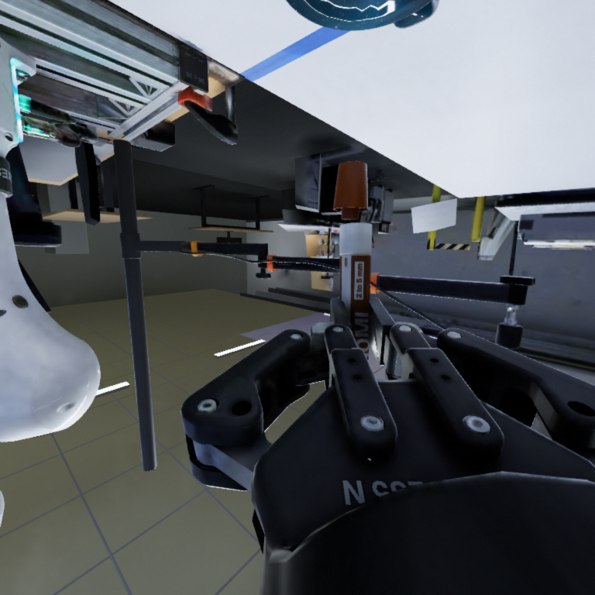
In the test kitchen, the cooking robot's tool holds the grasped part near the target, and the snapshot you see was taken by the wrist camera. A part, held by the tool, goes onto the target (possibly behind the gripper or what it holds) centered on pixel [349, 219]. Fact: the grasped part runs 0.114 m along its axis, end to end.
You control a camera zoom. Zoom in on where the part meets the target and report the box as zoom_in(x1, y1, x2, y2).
zoom_in(310, 210, 410, 310)
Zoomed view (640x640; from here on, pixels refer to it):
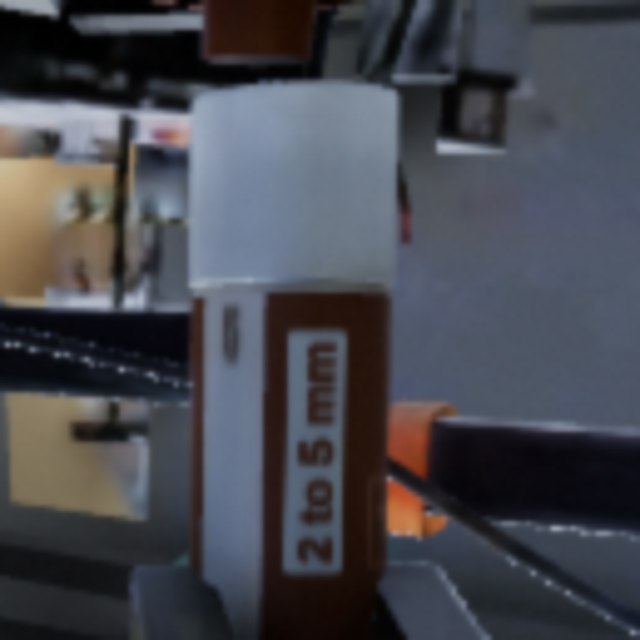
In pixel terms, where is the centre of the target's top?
(256, 60)
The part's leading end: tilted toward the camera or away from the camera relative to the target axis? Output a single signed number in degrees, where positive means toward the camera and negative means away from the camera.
-5
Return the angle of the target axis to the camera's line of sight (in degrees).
85°
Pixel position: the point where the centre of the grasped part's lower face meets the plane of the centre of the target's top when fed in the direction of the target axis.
(295, 65)
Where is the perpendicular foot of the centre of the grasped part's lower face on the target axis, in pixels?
(254, 92)
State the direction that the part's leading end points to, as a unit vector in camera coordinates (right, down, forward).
[0.00, -1.00, -0.09]
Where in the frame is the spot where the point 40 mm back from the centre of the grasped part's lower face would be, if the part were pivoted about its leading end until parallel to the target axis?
(270, 546)
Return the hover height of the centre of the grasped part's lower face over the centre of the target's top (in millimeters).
2.7 mm
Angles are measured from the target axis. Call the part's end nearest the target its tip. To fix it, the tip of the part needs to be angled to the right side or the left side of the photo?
It needs to be angled to the right side.
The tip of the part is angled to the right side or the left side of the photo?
It is angled to the left side.
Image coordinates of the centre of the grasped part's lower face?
(293, 97)
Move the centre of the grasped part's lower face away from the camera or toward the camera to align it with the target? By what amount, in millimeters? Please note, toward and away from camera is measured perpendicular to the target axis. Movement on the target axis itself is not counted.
Hard to tell from this view: probably between 11.0 mm toward and 9.0 mm away. A closer look or another angle would help.
